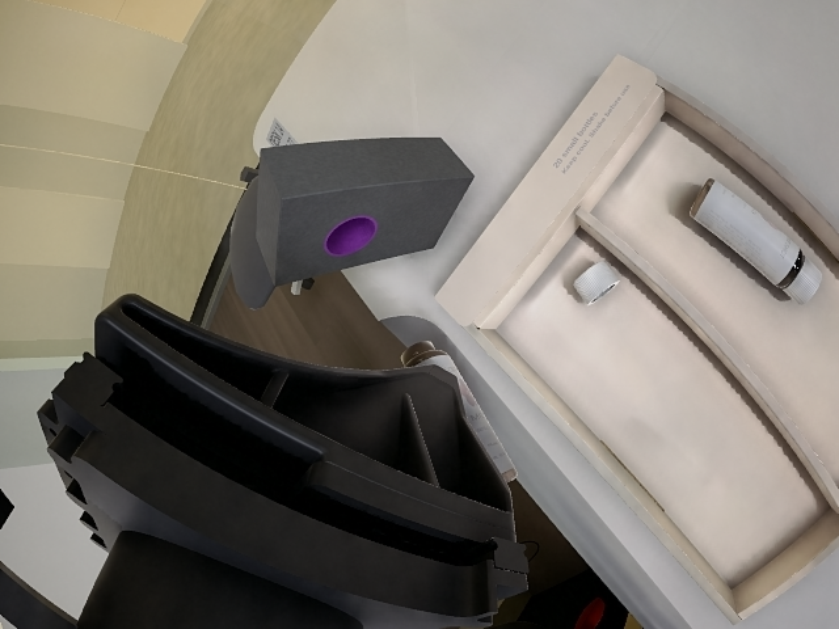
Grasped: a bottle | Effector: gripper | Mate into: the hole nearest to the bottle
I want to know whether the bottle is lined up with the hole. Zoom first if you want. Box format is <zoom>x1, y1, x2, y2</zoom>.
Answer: <zoom>230, 190, 480, 440</zoom>
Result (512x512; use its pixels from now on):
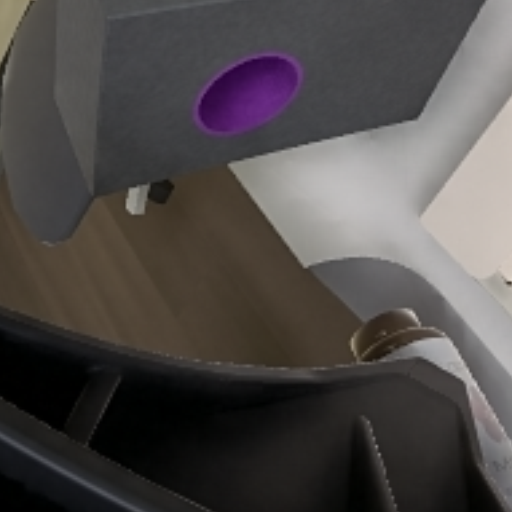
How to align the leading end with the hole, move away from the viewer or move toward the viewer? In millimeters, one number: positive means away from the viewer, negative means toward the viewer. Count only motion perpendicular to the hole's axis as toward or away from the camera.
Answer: 0.0
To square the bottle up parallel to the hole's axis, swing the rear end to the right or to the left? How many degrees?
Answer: 1° right
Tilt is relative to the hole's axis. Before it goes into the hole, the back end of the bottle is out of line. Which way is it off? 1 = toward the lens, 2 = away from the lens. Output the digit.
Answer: 1
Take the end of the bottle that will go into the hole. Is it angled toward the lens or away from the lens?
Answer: Away from the lens
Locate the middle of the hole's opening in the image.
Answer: [248, 95]
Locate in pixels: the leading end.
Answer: [383, 331]
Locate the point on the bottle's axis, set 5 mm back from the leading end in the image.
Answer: [392, 349]
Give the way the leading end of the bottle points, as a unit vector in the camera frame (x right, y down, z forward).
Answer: [-0.43, -0.74, 0.51]
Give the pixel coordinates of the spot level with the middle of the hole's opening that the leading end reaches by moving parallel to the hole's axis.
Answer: [249, 95]
